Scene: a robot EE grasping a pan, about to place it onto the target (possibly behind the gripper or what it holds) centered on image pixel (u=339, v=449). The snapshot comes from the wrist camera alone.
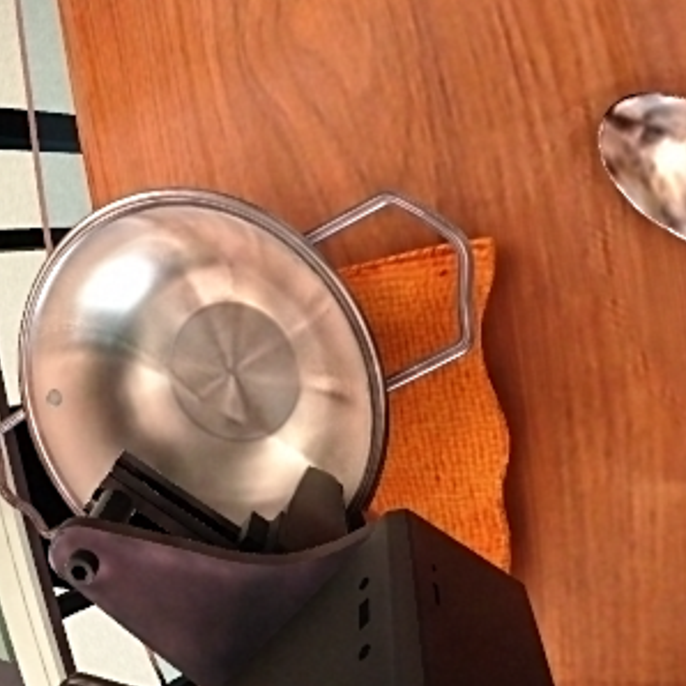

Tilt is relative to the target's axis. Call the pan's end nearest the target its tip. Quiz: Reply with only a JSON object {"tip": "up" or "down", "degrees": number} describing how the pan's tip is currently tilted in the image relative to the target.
{"tip": "up", "degrees": 9}

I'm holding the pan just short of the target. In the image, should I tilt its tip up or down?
Down

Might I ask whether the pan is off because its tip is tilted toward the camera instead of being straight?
No

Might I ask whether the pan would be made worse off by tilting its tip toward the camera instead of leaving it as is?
No

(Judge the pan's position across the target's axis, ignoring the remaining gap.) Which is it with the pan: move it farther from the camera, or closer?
Move it closer to the camera, 6 mm.

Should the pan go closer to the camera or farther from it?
Closer

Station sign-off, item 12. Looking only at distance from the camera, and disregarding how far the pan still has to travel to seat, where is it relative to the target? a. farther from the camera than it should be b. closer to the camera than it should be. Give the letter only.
a

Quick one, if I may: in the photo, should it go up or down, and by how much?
Down, 30 mm

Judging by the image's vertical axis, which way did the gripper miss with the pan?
Up
